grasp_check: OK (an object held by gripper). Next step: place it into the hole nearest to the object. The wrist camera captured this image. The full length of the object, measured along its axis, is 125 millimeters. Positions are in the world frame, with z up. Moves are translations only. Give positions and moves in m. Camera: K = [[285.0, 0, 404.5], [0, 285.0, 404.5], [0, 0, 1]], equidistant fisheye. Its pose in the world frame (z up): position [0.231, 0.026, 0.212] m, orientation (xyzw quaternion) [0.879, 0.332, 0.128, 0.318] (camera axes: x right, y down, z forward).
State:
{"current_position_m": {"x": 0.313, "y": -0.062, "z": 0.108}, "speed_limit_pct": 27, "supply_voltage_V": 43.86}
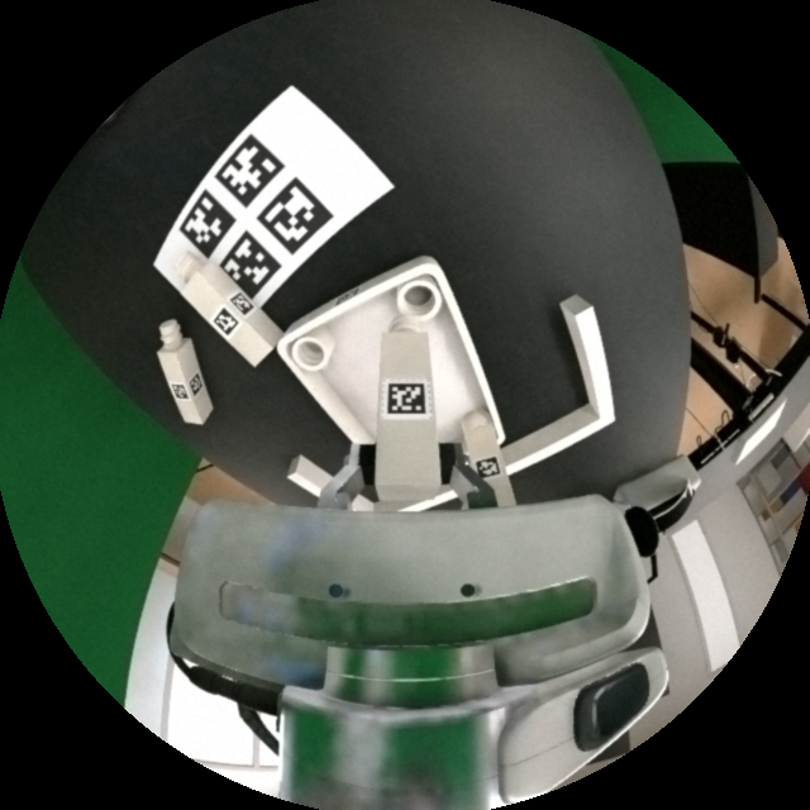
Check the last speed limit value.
27%
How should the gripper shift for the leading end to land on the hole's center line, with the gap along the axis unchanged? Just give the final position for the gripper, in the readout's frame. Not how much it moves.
{"x": 0.310, "y": -0.042, "z": 0.108}
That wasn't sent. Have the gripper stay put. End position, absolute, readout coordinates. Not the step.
{"x": 0.313, "y": -0.062, "z": 0.108}
